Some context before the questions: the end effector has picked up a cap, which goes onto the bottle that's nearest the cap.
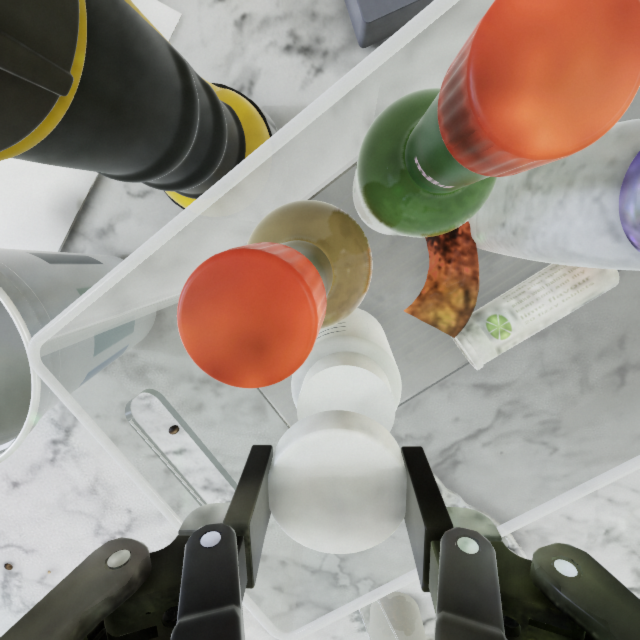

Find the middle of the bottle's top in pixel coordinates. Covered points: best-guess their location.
(345, 411)

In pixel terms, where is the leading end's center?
(337, 469)

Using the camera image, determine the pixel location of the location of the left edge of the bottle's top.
(296, 409)

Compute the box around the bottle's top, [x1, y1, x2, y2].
[296, 365, 395, 455]

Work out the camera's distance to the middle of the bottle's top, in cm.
16.1 cm

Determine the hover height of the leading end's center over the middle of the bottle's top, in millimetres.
24.4

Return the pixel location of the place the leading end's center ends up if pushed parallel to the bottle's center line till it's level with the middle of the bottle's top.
(339, 433)

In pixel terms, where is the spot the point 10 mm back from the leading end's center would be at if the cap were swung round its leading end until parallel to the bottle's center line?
(336, 488)

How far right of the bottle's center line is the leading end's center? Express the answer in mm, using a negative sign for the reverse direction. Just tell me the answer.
-2.4

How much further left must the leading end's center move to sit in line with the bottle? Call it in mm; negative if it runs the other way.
-2.4

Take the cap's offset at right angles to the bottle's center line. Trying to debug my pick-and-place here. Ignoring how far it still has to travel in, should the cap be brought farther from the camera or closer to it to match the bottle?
Closer

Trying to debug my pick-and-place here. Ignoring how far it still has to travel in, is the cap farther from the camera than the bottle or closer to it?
Farther

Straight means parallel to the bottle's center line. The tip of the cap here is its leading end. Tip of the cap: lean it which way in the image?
Right

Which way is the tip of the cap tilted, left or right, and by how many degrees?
Left, 2 degrees

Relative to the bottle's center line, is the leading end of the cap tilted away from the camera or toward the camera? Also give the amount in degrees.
0°
